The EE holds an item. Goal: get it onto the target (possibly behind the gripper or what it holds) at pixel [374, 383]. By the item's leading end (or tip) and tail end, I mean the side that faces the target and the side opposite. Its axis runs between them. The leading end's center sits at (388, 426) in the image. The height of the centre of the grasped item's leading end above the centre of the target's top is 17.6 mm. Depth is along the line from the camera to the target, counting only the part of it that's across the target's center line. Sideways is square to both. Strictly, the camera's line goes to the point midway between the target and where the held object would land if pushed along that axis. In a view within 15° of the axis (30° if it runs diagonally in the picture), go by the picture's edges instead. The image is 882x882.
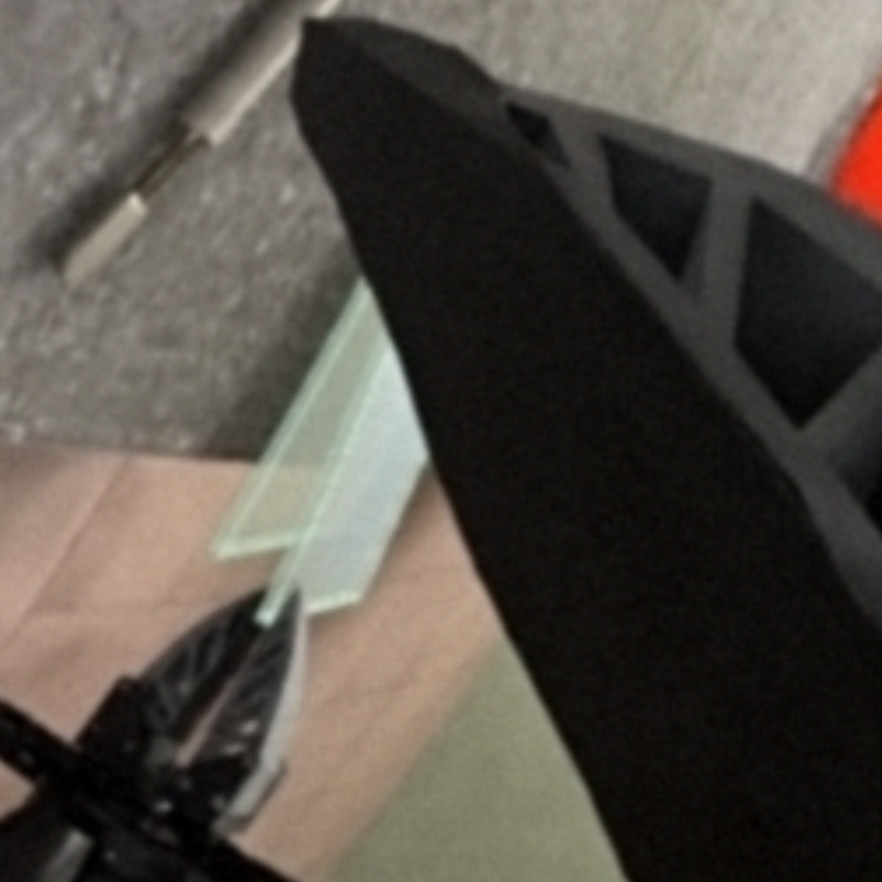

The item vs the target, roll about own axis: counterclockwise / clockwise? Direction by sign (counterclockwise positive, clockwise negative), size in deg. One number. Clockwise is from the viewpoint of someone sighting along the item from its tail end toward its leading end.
-3
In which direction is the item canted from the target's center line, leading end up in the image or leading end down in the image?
Down
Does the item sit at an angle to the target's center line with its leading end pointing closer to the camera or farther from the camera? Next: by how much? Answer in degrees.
Closer, 4°
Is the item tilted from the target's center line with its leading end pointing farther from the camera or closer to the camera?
Closer
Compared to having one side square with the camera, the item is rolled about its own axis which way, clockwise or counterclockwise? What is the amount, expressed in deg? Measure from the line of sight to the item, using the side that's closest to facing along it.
Counterclockwise, 11°
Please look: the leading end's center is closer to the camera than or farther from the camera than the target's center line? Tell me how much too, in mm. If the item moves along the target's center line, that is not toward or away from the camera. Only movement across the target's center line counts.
Hard to tell from this view: probably between 11.0 mm closer and 3.0 mm farther. I'd look again from closer, or from another side.
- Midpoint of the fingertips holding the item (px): (295, 594)
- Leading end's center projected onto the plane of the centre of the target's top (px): (353, 403)
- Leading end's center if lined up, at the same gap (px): (409, 405)
